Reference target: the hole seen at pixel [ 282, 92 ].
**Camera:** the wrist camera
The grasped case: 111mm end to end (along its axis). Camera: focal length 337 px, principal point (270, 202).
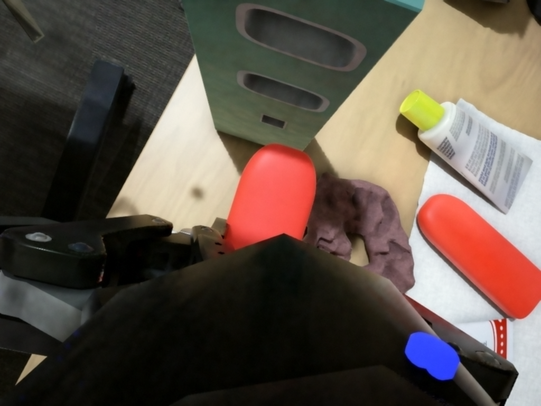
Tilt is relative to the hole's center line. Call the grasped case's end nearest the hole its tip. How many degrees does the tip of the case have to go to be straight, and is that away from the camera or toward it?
13°, away from the camera
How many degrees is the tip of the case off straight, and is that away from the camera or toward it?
13°, toward the camera
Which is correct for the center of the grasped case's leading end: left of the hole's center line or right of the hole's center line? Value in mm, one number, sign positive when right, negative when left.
+11.1
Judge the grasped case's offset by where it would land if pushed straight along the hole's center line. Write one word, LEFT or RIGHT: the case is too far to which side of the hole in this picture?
RIGHT
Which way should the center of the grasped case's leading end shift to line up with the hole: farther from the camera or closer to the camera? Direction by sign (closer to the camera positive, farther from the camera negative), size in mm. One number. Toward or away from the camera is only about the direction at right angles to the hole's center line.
+13.6
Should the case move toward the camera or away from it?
toward
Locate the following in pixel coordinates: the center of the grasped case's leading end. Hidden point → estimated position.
(289, 147)
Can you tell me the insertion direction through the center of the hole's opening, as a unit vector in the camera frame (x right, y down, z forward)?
[0.29, -0.95, 0.09]
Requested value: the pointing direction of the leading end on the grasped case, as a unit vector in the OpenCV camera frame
[0.29, -0.95, -0.14]
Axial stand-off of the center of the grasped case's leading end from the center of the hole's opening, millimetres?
20.2 mm
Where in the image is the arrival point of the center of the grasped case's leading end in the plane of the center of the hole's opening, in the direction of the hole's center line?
(301, 109)
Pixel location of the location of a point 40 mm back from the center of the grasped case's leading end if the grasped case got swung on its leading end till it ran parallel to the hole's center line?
(266, 223)
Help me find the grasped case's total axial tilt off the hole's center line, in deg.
13°
